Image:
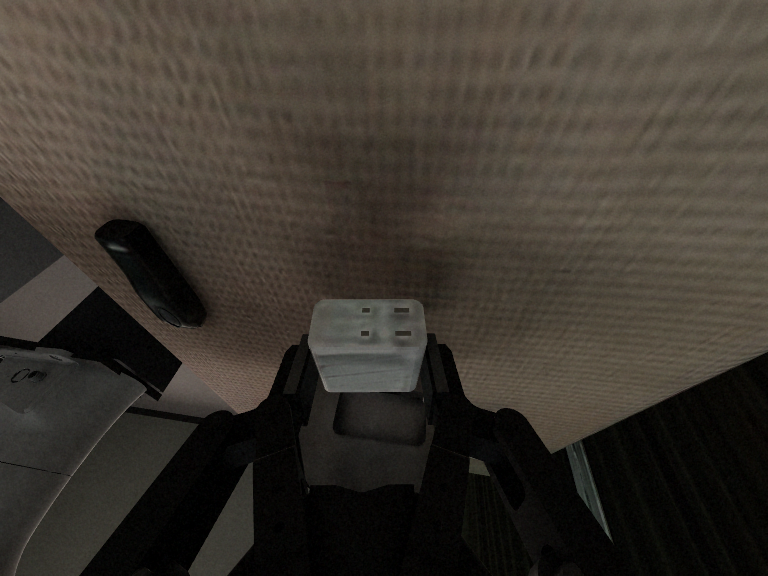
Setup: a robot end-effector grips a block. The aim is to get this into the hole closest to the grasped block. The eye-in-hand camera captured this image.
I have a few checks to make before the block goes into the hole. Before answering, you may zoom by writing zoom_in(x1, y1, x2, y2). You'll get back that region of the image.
zoom_in(230, 230, 470, 470)
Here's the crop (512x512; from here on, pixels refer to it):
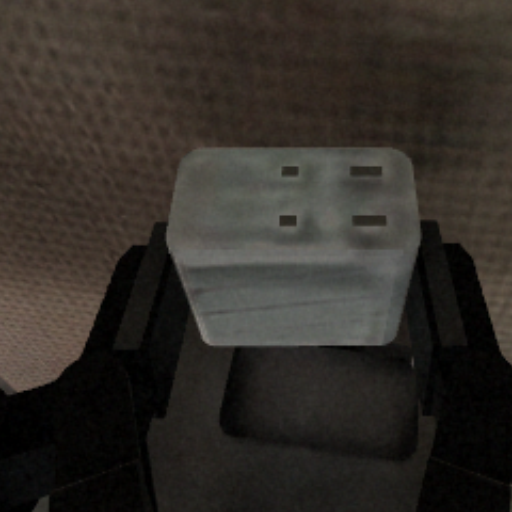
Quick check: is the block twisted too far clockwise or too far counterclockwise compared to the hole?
counterclockwise
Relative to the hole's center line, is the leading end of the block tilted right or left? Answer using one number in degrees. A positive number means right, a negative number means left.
0
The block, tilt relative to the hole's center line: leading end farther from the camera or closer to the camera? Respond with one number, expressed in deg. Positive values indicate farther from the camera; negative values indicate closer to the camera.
1
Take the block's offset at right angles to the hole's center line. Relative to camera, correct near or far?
Near
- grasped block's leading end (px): (300,297)
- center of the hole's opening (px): (322,388)
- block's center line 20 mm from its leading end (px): (298,262)
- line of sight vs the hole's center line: 18°
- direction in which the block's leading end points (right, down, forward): [-0.01, 0.65, 0.76]
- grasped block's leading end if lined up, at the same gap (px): (323,345)
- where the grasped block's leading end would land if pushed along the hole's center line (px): (302,345)
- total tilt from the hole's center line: 1°
